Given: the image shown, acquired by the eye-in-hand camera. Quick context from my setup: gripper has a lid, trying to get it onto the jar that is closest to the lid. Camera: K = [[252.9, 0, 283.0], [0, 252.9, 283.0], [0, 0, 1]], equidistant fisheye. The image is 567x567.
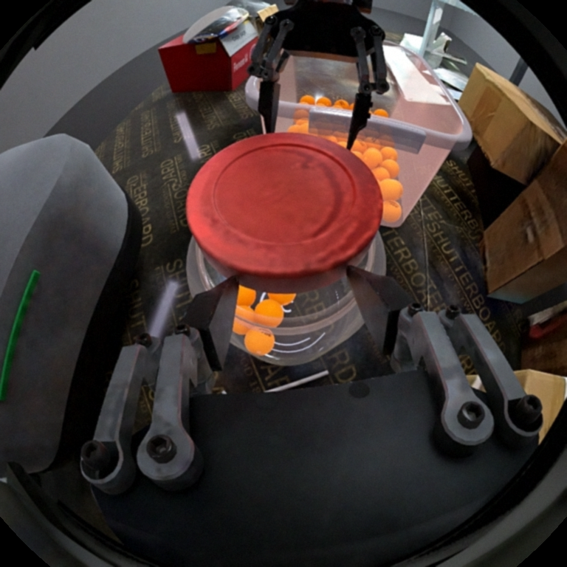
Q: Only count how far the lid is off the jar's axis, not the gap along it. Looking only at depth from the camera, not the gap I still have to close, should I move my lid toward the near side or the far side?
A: Toward the near side.

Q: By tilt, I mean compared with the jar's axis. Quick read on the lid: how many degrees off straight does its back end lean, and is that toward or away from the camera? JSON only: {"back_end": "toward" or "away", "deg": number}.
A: {"back_end": "away", "deg": 3}
